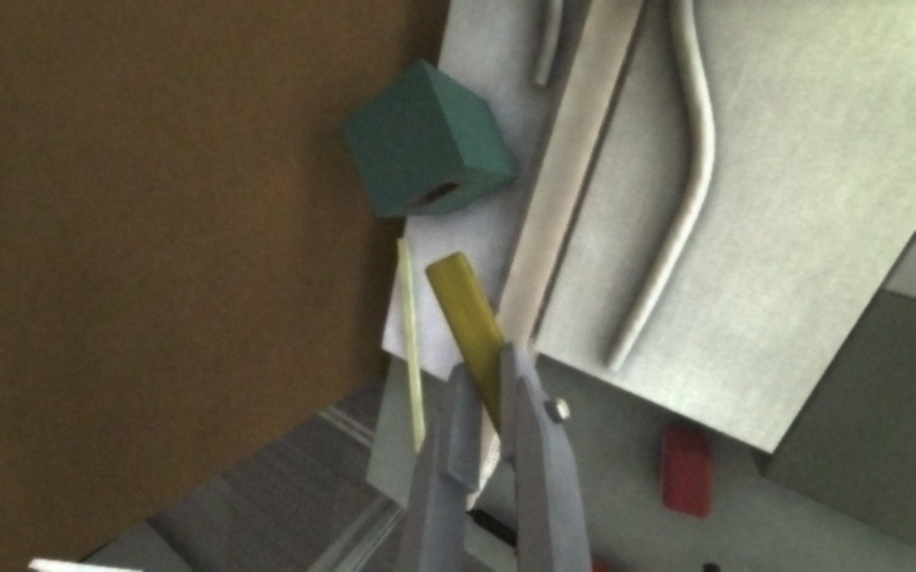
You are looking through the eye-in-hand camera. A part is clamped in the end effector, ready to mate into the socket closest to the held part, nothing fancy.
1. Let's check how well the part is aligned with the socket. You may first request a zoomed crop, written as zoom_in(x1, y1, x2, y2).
zoom_in(300, 140, 610, 450)
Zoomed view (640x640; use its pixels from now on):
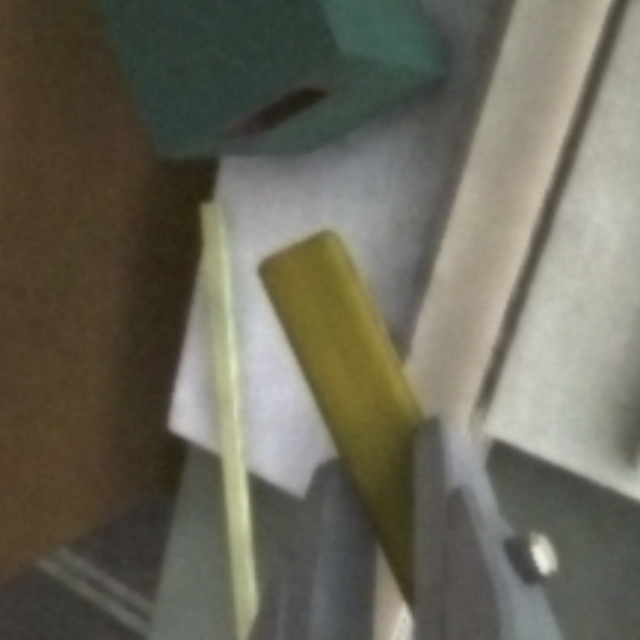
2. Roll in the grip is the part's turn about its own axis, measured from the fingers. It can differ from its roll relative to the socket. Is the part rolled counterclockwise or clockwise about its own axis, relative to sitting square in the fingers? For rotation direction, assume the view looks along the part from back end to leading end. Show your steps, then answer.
Across its leading end, its midline runs from (259,263) to (334,227)
Square in the fingers, that would run from (263,263) to (330,227)
So it's rolled about 17° clockwise
Final answer: clockwise
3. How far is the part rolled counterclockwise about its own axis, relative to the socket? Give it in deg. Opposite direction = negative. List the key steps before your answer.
Across its leading end, its midline runs from (259,263) to (334,227)
Matched to the socket, that would run from (265,263) to (329,227)
So it's rolled about 20° clockwise
Final answer: -20
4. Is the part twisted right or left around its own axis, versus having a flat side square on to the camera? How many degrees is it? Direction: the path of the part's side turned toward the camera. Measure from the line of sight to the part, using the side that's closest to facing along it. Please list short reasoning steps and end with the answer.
Across its leading end, its midline runs from (259,263) to (334,227)
Square to the camera, that would run from (257,263) to (335,228)
So it's rolled about 9° left
Final answer: 9 degrees left
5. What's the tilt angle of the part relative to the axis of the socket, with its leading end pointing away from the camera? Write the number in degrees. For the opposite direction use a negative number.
4
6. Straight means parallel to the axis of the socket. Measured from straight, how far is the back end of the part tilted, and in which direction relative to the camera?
4°, toward the camera
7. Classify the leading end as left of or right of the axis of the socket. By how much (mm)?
7.3 mm left
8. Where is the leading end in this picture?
(296,245)
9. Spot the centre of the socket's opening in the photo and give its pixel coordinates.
(278,113)
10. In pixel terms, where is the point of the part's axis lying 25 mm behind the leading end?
(344,351)
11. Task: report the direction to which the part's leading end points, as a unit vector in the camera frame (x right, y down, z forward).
[-0.41, -0.91, 0.07]
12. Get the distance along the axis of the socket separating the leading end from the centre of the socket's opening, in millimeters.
30.5
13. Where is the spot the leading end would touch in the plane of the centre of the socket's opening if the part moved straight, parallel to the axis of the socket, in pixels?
(243,114)
